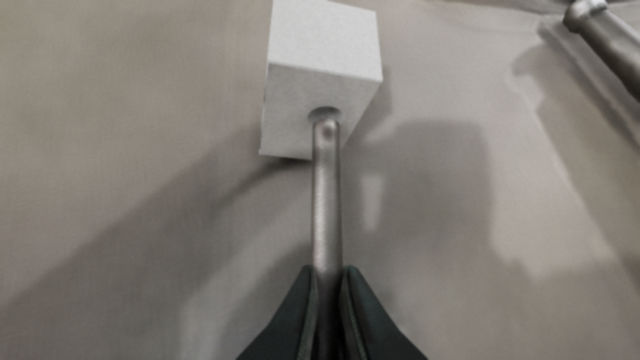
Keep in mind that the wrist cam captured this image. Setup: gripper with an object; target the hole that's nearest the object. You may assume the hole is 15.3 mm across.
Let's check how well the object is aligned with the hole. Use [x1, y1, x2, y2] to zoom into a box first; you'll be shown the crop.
[220, 90, 390, 260]
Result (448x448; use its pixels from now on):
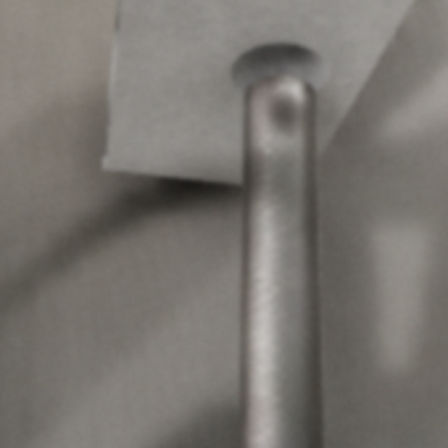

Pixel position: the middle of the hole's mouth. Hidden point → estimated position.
[279, 74]

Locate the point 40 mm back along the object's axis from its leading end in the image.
[281, 356]

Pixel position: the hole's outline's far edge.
[280, 102]

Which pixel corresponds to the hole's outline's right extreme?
[329, 73]

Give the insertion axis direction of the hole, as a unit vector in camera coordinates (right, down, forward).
[0.00, -0.91, 0.40]

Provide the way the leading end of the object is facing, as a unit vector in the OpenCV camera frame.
[0.00, -0.93, 0.36]

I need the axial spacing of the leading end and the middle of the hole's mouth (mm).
5.6 mm

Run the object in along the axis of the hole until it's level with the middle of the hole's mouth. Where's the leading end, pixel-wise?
[279, 61]

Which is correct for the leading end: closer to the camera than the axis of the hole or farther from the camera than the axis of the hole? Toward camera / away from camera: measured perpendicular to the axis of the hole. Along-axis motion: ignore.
closer

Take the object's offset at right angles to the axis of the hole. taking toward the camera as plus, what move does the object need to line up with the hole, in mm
-3.2 mm

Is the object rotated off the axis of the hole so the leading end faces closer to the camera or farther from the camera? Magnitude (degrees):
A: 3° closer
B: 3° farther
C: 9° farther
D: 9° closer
A

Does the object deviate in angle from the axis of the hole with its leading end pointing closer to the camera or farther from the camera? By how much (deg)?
closer, 3°

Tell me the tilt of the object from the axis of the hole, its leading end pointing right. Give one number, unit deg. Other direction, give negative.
0
